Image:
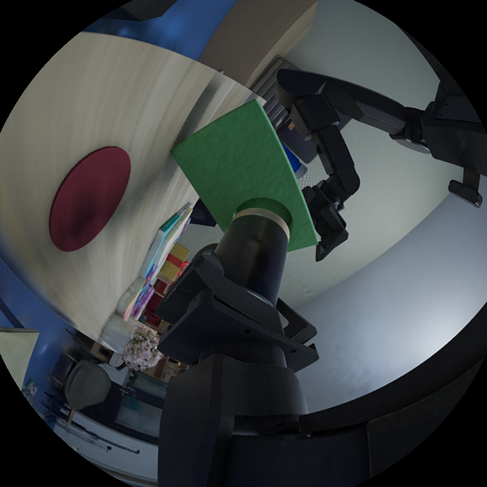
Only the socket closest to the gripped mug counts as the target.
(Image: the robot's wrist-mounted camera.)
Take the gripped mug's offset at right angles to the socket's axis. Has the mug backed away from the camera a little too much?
Yes

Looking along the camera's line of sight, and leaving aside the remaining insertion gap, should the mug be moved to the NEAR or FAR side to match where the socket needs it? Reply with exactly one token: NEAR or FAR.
NEAR

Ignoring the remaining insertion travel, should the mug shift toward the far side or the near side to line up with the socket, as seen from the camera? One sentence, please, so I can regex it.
It should shift toward the near side.

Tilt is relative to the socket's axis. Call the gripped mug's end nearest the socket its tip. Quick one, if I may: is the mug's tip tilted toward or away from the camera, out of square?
Toward

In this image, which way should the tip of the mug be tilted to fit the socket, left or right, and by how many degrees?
Left, 5 degrees
